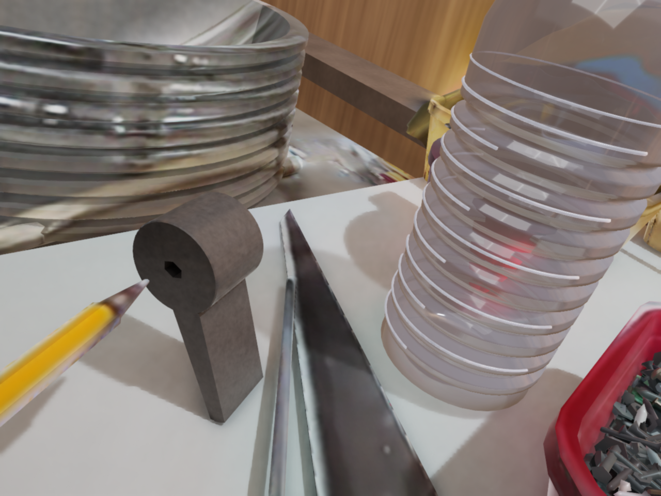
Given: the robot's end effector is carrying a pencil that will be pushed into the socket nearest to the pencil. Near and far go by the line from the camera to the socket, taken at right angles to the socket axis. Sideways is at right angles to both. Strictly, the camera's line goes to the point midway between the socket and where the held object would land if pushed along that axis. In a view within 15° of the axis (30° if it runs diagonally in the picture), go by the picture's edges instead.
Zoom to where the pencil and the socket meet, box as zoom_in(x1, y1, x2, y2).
zoom_in(60, 180, 220, 340)
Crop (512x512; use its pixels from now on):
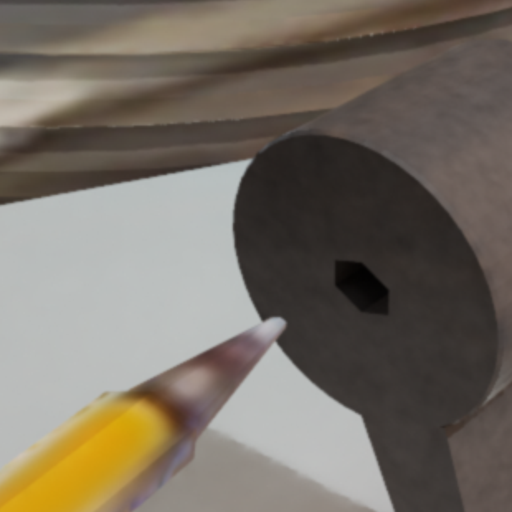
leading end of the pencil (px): (279, 322)
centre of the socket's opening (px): (361, 287)
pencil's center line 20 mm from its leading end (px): (173, 406)
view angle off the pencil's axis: 40 degrees
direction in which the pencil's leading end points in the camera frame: [0.20, -0.37, 0.91]
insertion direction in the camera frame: [0.42, -0.41, 0.81]
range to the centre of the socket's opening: 19.7 cm
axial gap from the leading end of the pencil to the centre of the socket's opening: 10.7 mm
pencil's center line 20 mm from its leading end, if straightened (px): (139, 413)
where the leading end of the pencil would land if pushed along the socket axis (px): (343, 280)

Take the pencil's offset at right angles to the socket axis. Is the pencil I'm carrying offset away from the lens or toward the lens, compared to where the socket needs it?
It's offset away from the lens.

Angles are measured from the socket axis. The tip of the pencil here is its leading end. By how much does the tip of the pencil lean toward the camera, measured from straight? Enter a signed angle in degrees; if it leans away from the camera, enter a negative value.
-13°
